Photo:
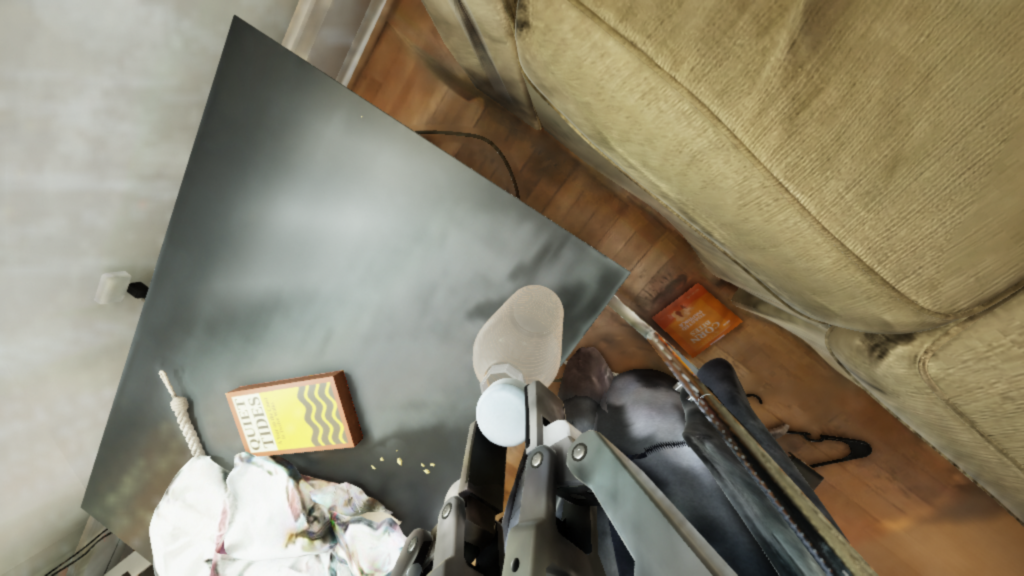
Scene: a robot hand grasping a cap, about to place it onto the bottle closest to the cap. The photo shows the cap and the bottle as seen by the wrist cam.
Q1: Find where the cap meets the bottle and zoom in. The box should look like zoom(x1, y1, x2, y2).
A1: zoom(460, 340, 570, 450)
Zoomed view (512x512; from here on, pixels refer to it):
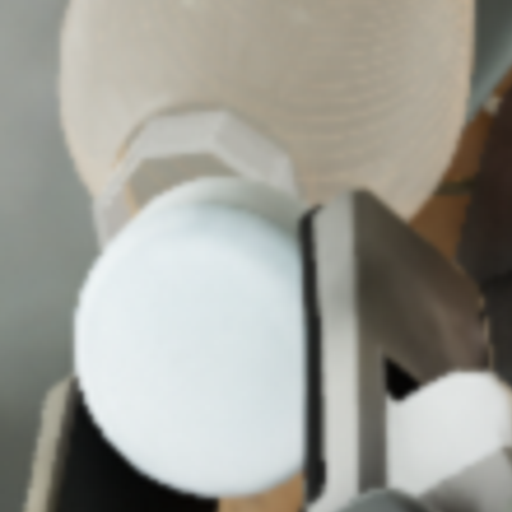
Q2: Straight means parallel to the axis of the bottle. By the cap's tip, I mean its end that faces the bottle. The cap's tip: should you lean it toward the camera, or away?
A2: toward
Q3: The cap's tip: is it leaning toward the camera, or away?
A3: away
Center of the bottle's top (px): [191, 235]
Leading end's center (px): [233, 311]
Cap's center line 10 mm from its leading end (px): [215, 344]
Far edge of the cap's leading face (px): [183, 435]
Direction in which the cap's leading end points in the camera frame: [0.18, 0.04, 0.98]
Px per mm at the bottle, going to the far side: 7.6
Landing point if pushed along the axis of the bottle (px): [250, 262]
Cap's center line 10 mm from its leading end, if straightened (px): [216, 363]
